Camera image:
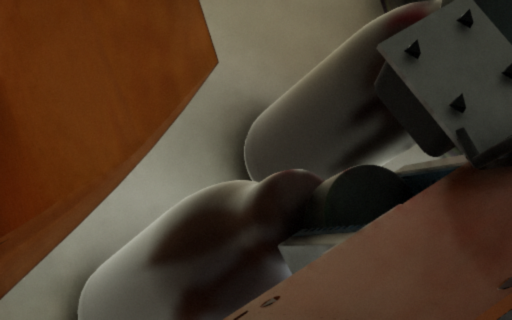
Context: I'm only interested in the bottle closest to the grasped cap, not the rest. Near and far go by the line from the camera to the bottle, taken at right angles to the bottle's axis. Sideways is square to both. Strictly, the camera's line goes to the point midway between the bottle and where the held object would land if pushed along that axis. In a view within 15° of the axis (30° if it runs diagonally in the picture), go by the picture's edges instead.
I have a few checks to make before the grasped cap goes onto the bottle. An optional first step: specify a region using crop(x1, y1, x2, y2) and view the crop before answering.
crop(250, 80, 490, 320)
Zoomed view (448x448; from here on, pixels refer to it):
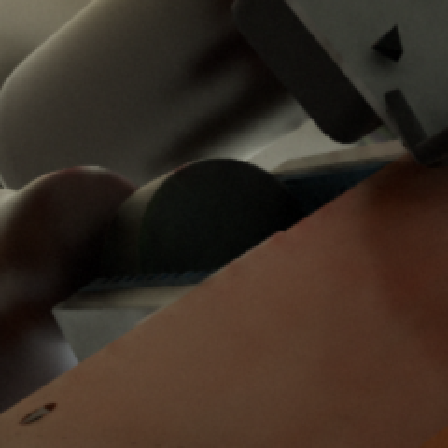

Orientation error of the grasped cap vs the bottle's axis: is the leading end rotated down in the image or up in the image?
Up

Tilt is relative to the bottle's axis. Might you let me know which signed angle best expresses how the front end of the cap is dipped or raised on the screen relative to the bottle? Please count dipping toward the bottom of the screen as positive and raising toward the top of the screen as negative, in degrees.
-3°

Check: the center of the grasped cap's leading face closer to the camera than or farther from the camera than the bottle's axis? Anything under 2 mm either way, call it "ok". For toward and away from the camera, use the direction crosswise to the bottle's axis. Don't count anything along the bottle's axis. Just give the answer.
Farther

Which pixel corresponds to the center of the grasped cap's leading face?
(189, 273)

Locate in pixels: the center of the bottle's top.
(102, 237)

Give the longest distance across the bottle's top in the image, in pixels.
134 px

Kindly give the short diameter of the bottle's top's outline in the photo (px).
116 px

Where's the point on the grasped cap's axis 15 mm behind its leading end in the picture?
(235, 255)

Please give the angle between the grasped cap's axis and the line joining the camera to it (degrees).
30 degrees

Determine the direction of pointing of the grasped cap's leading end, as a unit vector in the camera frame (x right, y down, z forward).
[-0.39, 0.24, 0.89]

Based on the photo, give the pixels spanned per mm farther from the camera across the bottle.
5.5

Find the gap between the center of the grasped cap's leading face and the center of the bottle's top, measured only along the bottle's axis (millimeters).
3.4 mm

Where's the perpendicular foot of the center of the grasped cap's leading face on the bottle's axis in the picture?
(111, 231)

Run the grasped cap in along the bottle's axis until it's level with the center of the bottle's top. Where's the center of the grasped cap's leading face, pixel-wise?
(180, 279)
